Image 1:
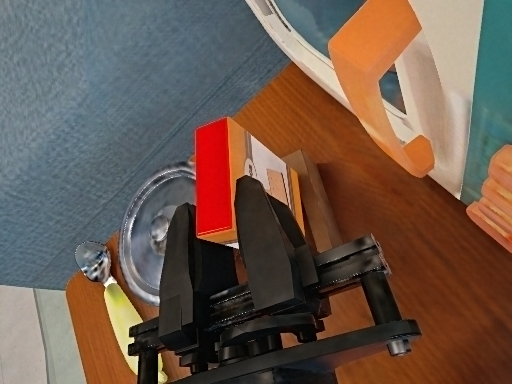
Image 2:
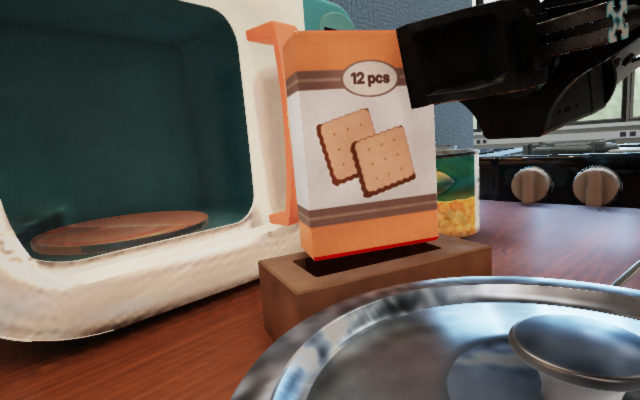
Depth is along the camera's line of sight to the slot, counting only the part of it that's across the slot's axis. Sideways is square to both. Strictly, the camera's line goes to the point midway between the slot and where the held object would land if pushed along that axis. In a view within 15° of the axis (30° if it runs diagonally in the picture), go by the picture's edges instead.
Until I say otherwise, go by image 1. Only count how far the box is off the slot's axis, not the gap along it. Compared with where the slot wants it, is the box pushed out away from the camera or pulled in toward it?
Pulled in
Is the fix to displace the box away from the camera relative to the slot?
Yes
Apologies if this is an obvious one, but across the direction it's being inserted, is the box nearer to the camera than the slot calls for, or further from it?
nearer
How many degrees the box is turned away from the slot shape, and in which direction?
9° clockwise
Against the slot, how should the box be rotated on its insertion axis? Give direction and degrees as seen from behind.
Anticlockwise 9°
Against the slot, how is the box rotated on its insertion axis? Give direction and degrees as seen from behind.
Clockwise 9°
